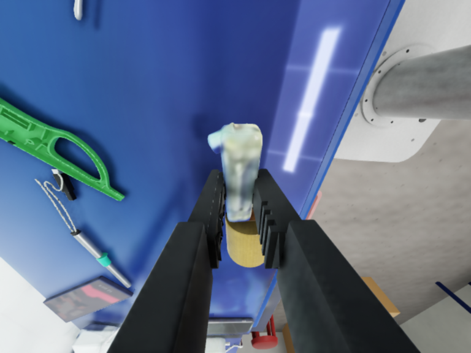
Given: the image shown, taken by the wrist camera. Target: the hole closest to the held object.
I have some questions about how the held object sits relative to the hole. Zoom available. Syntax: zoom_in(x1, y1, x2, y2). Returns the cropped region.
zoom_in(180, 130, 310, 260)
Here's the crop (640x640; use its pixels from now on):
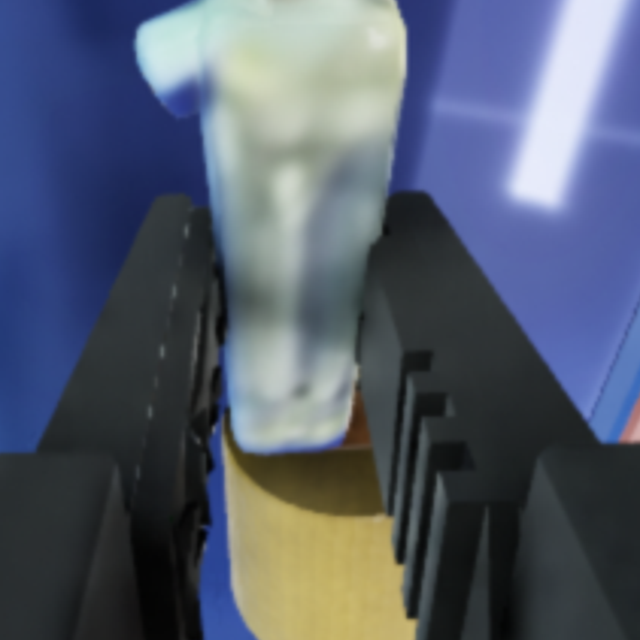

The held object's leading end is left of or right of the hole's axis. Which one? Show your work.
Leading end at (289, 428), hole at (342, 417)
Gap along the axis ≈ 1.1 mm
Pushed straight in, it lands at (289, 434)
Its miss has a component of 53.3 px left
Scale that way ≈ 7.45 px/mm
Offset = 53.3 / 7.45 = 7.2 mm
=> Left

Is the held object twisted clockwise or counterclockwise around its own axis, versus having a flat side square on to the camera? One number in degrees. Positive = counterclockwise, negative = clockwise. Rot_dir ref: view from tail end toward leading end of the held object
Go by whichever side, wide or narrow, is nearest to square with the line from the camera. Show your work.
Across its leading end, its midline runs from (240, 430) to (337, 425)
Square to the camera, that would run from (240, 427) to (338, 429)
So it's rolled about 5° counterclockwise
=> 5

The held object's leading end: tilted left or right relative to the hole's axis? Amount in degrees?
1° left

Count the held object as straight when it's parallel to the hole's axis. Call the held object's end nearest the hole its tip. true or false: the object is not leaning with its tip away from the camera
false

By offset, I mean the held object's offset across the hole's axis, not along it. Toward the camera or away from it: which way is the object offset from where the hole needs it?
Toward

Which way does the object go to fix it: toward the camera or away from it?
Away from the camera, 3.6 mm.
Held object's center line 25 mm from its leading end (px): (290, 315)
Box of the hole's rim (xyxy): [282, 390, 408, 448]
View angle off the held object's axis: 27°
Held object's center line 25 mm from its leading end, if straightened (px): (288, 265)
